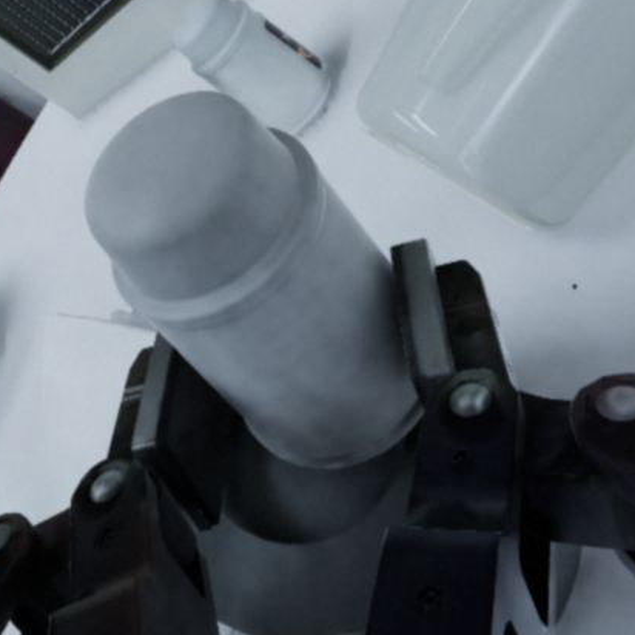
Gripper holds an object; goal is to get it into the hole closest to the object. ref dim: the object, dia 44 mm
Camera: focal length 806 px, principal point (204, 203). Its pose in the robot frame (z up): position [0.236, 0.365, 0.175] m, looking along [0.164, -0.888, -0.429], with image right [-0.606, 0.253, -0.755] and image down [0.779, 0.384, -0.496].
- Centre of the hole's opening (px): (296, 425)
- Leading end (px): (337, 364)
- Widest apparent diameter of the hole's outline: 225 px
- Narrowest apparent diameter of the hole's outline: 203 px
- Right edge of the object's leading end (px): (443, 340)
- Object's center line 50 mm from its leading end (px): (219, 229)
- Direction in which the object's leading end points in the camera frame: [0.50, 0.58, 0.65]
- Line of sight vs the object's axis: 34.8°
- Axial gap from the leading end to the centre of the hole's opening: 2.3 mm
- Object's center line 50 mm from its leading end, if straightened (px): (234, 248)
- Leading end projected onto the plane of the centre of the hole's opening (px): (341, 369)
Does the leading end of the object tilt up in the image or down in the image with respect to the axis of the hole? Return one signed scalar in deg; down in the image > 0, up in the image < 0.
5.3
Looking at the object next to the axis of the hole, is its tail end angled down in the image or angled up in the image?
Up
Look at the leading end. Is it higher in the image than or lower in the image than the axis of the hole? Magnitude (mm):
Higher, 10.3 mm
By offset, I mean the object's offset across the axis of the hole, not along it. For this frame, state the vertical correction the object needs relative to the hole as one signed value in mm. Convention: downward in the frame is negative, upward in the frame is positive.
-10.3 mm
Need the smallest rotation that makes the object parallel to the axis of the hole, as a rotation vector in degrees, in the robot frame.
[-6, 0, -2]
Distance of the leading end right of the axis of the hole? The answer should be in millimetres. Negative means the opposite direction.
10.7
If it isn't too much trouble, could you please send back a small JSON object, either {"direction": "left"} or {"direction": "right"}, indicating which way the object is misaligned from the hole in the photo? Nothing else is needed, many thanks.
{"direction": "right"}
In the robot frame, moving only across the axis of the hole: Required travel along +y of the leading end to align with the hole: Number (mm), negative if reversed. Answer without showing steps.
3.7
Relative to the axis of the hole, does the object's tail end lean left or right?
Left
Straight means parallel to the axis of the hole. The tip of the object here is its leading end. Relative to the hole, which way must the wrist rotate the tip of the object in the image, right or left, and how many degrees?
Left, 3.2 degrees
